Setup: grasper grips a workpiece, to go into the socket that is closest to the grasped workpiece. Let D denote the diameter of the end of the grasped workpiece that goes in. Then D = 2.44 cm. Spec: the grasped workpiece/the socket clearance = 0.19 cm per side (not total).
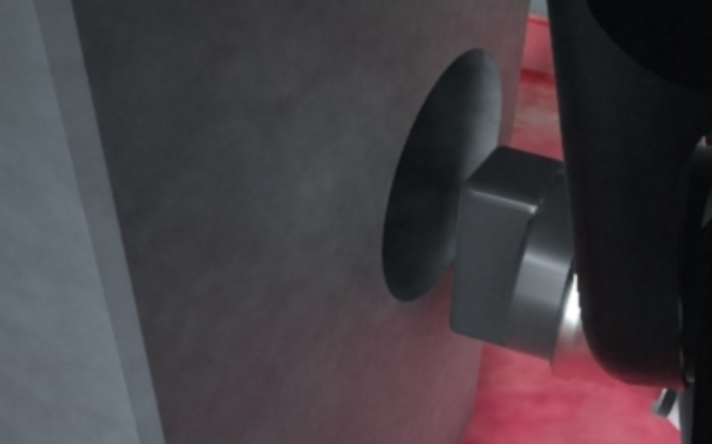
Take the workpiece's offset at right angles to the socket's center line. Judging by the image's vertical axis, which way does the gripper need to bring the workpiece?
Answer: Up

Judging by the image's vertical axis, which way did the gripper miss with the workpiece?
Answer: Down

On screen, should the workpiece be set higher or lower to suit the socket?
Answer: higher

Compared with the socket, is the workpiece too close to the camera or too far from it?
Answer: Too far

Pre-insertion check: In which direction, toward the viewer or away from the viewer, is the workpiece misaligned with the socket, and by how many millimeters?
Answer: Away from the viewer, 6.4 mm
